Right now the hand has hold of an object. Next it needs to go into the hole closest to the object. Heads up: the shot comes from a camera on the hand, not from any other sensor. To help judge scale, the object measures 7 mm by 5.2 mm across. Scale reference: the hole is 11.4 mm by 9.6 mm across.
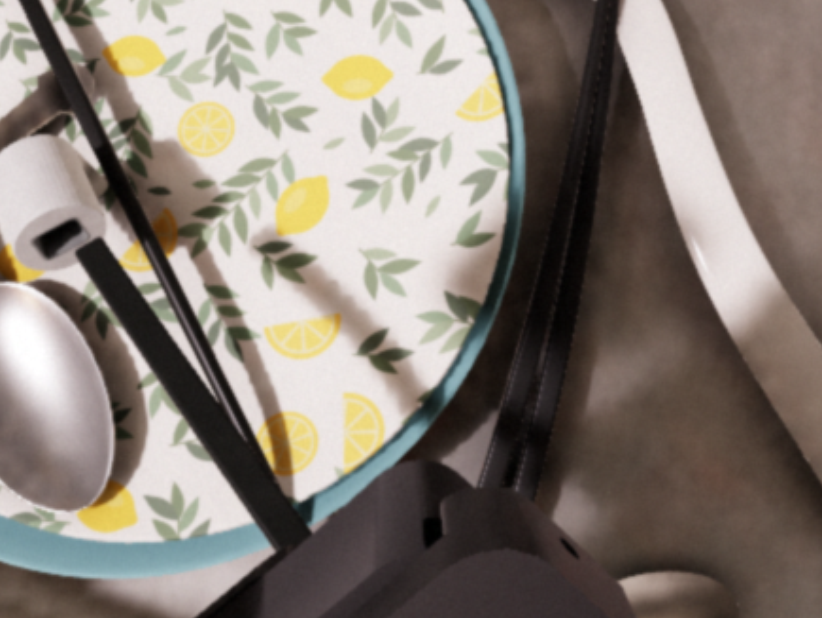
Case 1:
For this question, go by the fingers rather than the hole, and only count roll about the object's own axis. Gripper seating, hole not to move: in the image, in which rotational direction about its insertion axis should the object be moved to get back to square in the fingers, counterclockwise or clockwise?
Counterclockwise

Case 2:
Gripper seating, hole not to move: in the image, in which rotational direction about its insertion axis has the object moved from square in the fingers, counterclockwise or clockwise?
Clockwise
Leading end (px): (89, 248)
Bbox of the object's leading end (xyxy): [72, 233, 105, 262]

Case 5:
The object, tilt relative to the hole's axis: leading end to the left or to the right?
Left

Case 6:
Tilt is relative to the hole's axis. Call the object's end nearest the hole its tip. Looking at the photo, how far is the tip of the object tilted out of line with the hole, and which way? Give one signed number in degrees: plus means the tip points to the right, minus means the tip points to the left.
-9°

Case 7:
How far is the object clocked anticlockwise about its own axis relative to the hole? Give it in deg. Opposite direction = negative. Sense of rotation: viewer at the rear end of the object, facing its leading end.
-7

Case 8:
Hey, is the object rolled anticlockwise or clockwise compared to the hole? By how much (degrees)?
Clockwise, 7°
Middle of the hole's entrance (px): (60, 239)
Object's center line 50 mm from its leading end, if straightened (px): (170, 438)
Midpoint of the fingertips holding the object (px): (353, 588)
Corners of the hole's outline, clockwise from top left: (31, 240), (74, 217), (89, 238), (48, 260)
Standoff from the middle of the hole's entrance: 13 mm
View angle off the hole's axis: 52°
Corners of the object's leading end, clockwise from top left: (72, 250), (99, 233), (105, 246), (79, 262)

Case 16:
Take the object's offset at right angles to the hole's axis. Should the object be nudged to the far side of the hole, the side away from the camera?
Yes
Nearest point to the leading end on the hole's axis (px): (77, 280)

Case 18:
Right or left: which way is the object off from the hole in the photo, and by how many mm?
Right, 5 mm

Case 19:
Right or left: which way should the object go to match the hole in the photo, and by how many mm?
Left, 5 mm
